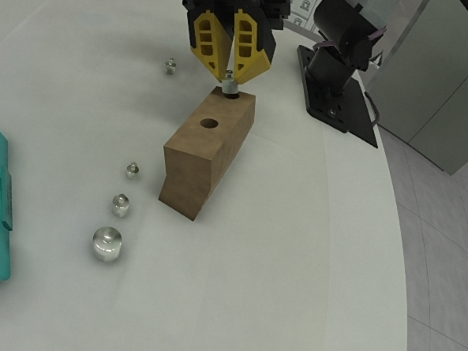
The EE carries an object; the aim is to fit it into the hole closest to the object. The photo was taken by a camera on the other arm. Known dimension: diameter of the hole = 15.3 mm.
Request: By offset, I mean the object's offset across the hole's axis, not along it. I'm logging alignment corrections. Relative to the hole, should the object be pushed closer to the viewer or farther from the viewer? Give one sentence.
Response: It should be pushed farther from the viewer.
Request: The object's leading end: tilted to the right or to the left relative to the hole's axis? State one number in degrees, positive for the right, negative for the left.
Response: 3
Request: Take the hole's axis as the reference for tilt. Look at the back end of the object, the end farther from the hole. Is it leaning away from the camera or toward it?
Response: Away
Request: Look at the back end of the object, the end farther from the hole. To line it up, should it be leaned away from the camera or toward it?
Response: Toward it
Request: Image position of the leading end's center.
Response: (230, 92)
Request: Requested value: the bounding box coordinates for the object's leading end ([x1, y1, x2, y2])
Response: [222, 90, 238, 94]
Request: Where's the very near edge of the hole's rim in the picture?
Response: (231, 99)
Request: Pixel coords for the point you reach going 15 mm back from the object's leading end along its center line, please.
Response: (229, 76)
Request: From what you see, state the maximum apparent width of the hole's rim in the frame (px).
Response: 16
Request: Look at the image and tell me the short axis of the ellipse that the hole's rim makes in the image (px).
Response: 7
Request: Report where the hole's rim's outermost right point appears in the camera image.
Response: (239, 96)
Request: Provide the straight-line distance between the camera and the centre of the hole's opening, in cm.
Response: 35.3 cm
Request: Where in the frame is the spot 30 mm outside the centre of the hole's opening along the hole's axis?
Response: (231, 66)
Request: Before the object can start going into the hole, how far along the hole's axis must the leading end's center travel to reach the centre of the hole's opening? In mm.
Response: 5.7 mm
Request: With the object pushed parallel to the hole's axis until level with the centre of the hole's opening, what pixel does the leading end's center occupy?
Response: (230, 97)
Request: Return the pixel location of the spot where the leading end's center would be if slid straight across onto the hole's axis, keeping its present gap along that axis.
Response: (231, 90)
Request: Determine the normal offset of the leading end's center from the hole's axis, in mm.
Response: 4.5
